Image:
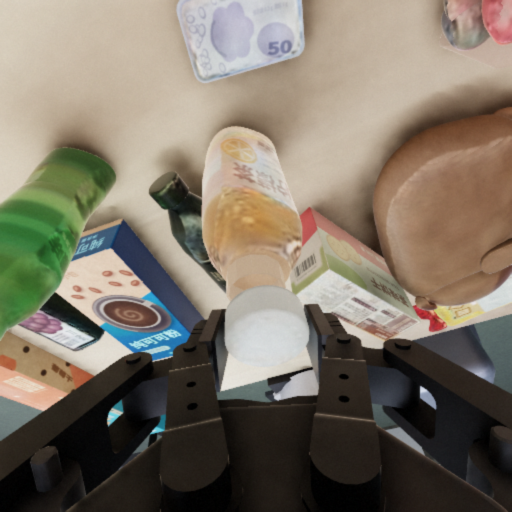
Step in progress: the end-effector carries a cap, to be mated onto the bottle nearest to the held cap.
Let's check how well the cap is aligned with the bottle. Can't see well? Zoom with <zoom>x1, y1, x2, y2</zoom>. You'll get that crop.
<zoom>190, 220, 340, 370</zoom>
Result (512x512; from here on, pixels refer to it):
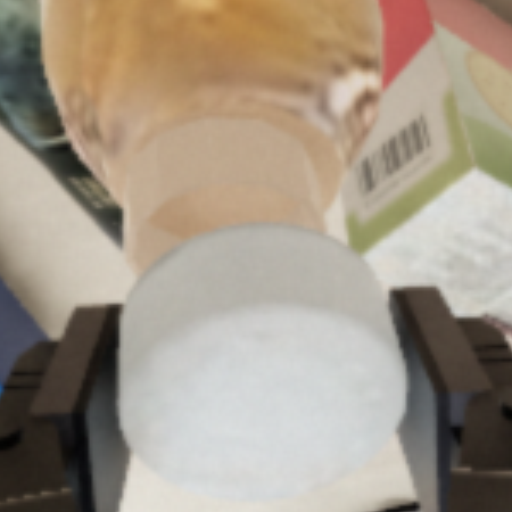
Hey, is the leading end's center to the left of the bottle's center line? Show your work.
Leading end at (252, 323), bottle at (226, 247)
Gap along the axis ≈ 19.7 mm
Pushed straight on, it lands at (241, 220)
Its miss has a component of 18.4 px to the right
Scale that way ≈ 6.22 px/mm
Offset = 18.4 / 6.22 = 3.0 mm
So: no
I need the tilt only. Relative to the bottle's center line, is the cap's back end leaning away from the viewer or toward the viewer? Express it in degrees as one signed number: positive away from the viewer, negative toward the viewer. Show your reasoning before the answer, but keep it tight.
If it were straight, the cap would be seen about 55° from end-on
It's seen about 45° from end-on
Its back end leans 55 - 45 = 10° toward the viewer, so its leading end points away from the viewer
So: -10
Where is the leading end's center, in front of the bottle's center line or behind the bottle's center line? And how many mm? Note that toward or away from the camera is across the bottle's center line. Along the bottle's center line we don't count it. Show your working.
Leading end at (252, 323), bottle at (226, 247)
Gap along the axis ≈ 19.7 mm
Pushed straight on, it lands at (241, 220)
Its miss has a component of 25.2 px toward the viewer
Scale that way ≈ 4.02 px/mm
Offset = 25.2 / 4.02 = 6.3 mm
So: in front, 6.3 mm
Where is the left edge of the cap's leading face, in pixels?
(119, 338)
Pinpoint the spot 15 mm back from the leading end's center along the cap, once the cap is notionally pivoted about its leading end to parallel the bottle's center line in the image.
(262, 415)
